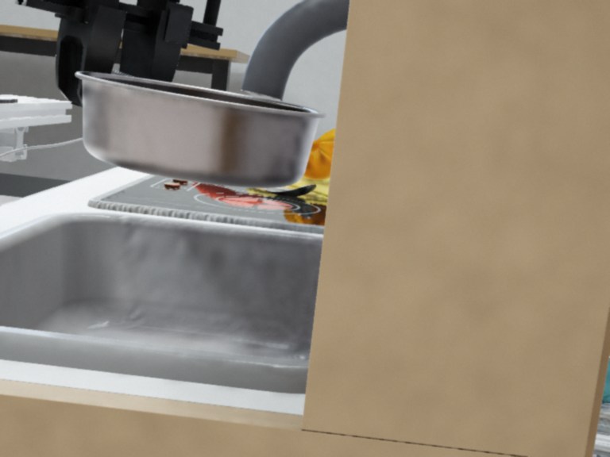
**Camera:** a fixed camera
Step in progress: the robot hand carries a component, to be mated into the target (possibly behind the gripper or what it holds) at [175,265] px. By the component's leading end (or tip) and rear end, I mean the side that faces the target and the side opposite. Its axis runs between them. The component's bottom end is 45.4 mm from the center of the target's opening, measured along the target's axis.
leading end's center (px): (194, 168)
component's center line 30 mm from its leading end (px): (204, 92)
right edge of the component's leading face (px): (296, 183)
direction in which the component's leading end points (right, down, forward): [-0.16, 0.97, 0.18]
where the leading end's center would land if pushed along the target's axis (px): (184, 280)
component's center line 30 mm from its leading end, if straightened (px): (200, 91)
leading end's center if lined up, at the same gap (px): (185, 160)

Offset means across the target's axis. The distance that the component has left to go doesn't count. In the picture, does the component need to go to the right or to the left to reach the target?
It needs to go to the left.

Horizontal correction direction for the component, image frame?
left

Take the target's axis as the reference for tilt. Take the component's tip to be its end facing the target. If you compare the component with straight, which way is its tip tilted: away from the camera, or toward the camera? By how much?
Away from the camera, 2 degrees

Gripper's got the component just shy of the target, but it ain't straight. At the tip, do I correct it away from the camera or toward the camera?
Toward

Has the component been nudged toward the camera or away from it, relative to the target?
Toward it

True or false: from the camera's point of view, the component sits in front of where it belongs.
True

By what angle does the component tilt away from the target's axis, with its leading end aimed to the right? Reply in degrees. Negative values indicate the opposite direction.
-3

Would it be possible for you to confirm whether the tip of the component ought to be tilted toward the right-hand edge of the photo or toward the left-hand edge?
It ought to be tilted toward the right-hand edge.
